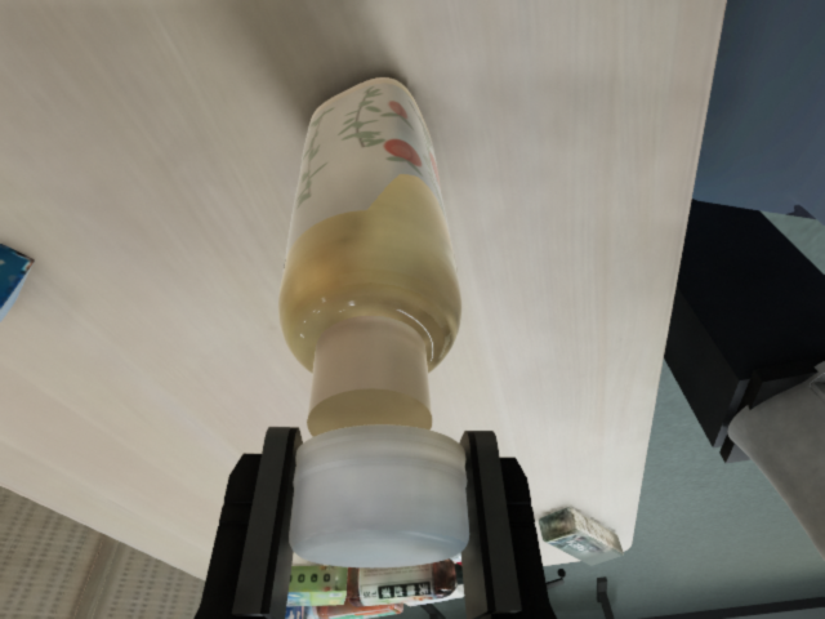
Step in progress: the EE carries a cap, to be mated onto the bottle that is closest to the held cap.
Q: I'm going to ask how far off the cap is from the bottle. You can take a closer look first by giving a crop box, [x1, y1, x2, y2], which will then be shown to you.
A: [200, 250, 530, 580]
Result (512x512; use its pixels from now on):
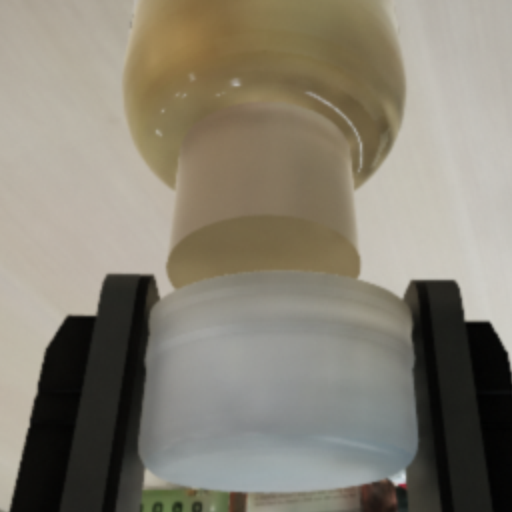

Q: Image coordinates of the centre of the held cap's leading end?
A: (281, 322)

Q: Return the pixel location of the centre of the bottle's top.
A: (264, 271)

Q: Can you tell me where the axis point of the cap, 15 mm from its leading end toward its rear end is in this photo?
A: (280, 424)

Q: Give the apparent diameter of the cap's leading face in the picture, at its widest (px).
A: 263 px

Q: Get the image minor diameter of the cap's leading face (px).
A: 94 px

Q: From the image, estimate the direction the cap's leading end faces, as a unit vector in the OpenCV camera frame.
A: [-0.03, -0.80, 0.60]

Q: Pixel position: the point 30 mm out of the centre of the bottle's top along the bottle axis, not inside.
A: (262, 444)

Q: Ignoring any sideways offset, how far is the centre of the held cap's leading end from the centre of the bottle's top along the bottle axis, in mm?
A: 15.3 mm

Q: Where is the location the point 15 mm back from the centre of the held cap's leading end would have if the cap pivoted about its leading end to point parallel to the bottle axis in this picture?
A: (282, 420)

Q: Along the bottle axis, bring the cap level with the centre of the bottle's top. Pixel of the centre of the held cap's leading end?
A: (280, 240)

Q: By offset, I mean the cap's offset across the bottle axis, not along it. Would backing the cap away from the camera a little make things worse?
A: No

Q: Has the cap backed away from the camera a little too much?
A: No

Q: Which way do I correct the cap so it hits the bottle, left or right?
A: left

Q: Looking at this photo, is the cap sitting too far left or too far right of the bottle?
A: It's sitting too far right.

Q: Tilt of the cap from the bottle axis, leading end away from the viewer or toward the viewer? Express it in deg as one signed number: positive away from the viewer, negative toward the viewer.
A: -8

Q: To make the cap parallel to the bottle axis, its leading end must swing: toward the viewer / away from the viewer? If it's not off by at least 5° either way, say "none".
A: away
